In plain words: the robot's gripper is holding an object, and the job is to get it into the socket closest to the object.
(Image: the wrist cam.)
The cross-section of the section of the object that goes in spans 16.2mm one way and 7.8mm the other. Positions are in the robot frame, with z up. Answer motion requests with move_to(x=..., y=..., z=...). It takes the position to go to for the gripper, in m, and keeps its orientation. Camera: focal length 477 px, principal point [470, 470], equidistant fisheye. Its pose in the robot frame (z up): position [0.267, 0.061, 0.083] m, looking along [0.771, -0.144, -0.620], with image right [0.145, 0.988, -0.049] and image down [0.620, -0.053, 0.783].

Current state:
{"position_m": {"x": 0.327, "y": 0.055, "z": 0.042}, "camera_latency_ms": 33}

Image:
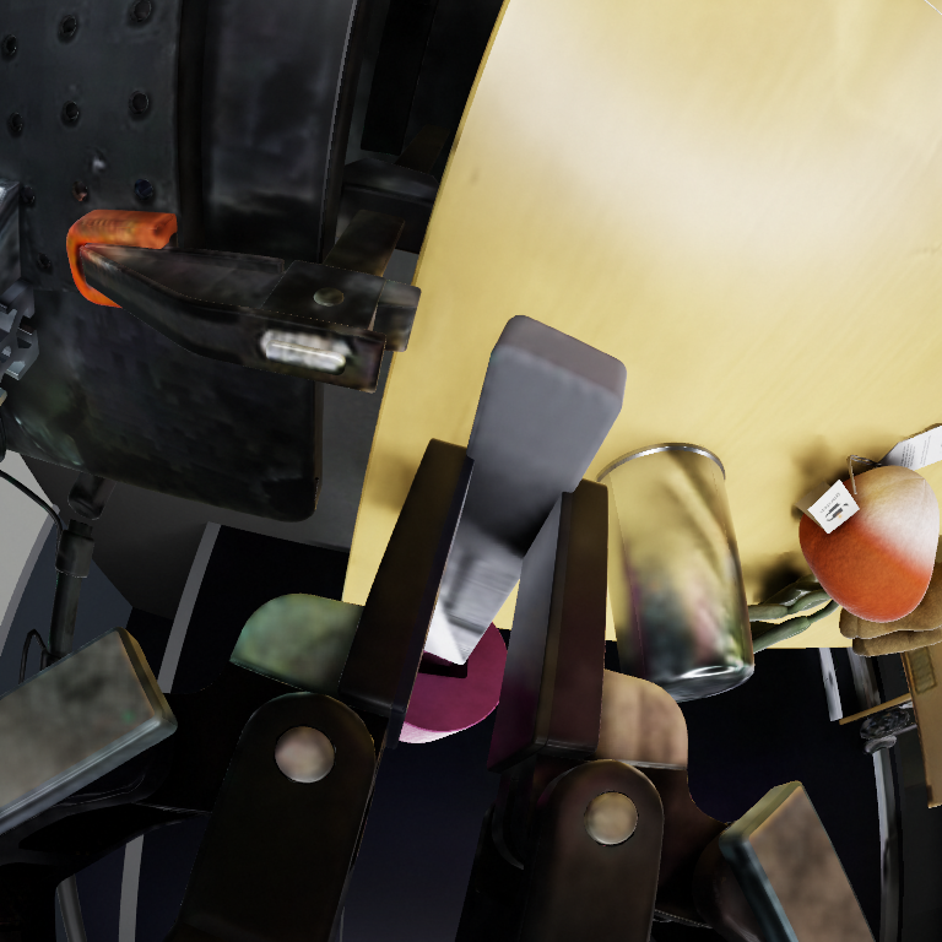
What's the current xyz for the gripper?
{"x": 0.327, "y": 0.055, "z": 0.042}
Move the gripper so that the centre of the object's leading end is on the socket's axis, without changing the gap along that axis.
move_to(x=0.327, y=0.054, z=0.046)
